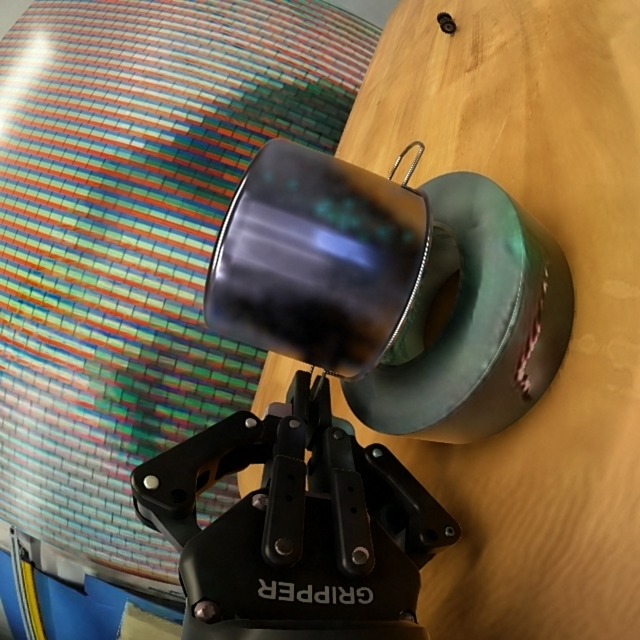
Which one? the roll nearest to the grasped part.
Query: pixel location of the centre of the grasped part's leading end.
(379,283)
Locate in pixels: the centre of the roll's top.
(405,292)
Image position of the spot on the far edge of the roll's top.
(355,271)
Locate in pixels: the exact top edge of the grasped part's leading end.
(414,191)
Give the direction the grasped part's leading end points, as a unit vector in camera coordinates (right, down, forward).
[0.93, 0.33, 0.15]
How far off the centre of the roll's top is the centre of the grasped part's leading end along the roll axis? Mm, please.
18.9 mm
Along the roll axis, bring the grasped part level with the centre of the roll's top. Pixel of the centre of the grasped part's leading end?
(410,297)
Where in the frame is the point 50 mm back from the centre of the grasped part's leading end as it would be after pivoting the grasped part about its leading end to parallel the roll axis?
(280,242)
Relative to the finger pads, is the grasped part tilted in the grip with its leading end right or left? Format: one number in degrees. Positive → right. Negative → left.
87
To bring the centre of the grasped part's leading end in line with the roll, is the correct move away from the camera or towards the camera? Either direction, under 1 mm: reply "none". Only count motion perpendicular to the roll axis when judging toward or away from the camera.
away
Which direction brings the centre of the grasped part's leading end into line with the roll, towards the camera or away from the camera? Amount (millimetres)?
away, 5.7 mm
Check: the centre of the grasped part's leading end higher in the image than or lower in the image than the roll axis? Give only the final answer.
lower
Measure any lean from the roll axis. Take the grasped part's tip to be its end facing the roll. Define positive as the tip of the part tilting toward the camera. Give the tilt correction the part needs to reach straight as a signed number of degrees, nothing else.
-12
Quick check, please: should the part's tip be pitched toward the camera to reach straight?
No
